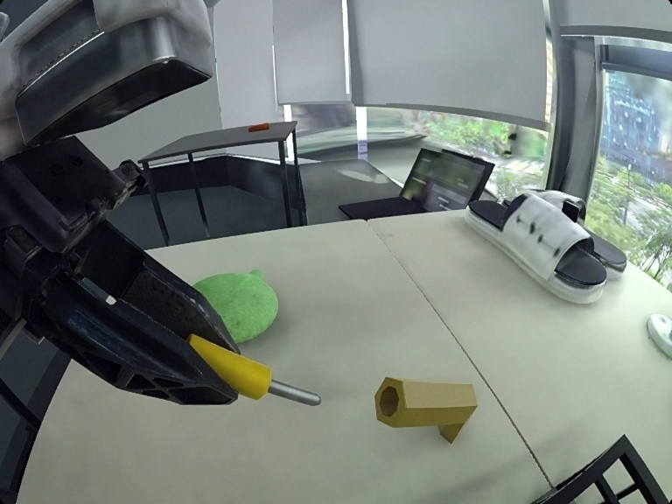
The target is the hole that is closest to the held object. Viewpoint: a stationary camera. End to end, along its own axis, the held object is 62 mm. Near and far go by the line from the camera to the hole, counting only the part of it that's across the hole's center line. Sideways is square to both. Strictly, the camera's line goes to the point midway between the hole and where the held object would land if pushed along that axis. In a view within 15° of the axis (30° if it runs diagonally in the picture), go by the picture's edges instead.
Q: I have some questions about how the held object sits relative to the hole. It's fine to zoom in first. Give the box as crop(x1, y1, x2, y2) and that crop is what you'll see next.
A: crop(150, 234, 420, 504)
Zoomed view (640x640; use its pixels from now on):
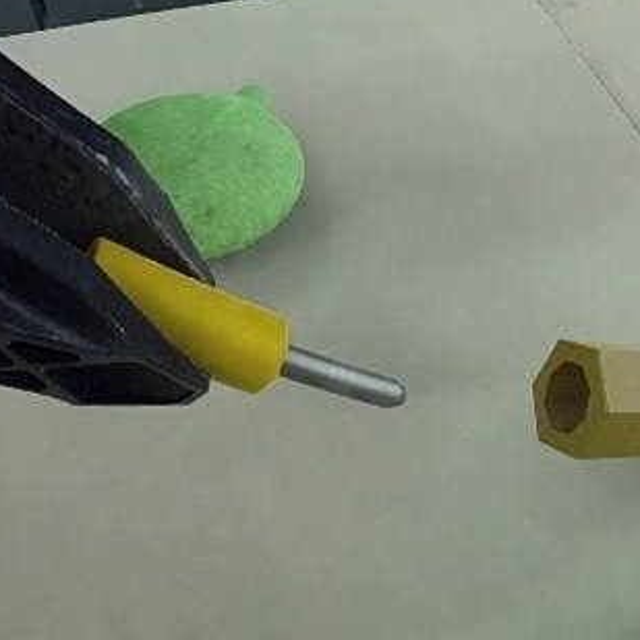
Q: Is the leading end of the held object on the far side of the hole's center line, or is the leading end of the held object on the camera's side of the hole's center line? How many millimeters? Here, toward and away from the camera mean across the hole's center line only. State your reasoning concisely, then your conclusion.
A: Leading end at (401, 397), hole at (566, 397)
Gap along the axis ≈ 34.9 mm
Pushed straight in, it lands at (554, 409)
Its miss has a component of 10.5 px away from the camera
Scale that way ≈ 2.83 px/mm
Offset = 10.5 / 2.83 = 3.7 mm
=> far side, 3.7 mm
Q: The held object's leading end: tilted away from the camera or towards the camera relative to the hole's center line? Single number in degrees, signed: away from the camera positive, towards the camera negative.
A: +11
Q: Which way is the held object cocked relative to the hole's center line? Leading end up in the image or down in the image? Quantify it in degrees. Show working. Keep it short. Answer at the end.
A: Leading end at (401, 397)
50 mm back along its center line: (149, 307)
If it were straight, that would be at (130, 347)
The difference has a component of 41.8 px up in the image
At about 5.94 px/mm, that's 41.8 / 5.94 = 7.0 mm
Its back end leans asin(7.0 / 50) = 8° that way, so its leading end points down in the image
=> down, 8 deg
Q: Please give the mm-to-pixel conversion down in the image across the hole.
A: 4.7
